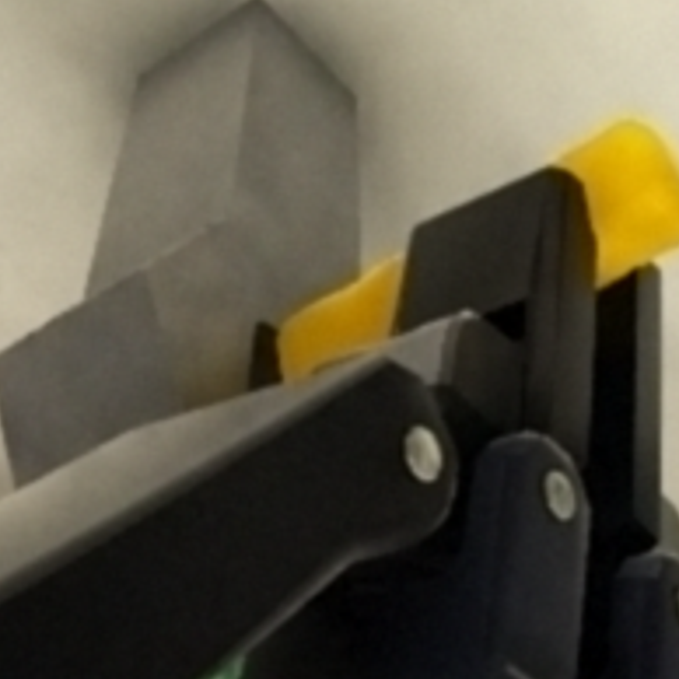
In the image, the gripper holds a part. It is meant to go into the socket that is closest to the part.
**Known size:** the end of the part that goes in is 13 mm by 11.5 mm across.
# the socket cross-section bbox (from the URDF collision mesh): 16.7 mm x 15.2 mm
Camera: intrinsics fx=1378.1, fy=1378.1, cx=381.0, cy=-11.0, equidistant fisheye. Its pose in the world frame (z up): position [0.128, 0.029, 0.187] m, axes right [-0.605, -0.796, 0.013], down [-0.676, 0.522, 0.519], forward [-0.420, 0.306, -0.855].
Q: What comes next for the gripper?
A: Turn the part 17° clockwise, as seen from its tail end. Then push it straight in.
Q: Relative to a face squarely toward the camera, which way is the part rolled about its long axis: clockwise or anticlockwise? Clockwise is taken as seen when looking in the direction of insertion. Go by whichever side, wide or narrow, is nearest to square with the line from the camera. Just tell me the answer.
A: clockwise
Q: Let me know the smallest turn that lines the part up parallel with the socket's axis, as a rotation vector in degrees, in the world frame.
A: [-1, 0, 0]
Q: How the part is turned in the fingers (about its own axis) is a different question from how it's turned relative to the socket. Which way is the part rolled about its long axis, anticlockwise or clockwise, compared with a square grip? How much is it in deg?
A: anticlockwise, 18°
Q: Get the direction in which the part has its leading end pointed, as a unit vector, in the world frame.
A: [0.00, 1.00, 0.02]
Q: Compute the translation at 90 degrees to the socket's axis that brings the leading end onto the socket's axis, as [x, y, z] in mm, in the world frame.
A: [-0.3, 0.0, 0.5]
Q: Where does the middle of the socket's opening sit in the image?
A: (290, 393)
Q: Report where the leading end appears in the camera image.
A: (300, 383)
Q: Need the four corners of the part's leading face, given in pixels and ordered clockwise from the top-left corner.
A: (265, 332), (317, 358), (333, 433), (280, 409)
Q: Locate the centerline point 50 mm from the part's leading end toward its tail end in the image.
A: (661, 176)
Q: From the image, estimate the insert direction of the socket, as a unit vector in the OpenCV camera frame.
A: [-0.80, 0.52, 0.31]
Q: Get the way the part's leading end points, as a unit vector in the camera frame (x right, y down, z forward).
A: [-0.79, 0.54, 0.29]
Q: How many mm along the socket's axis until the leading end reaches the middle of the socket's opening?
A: 1.6 mm
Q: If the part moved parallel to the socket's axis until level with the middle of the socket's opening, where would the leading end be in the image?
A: (289, 388)
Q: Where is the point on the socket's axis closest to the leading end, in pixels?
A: (301, 387)
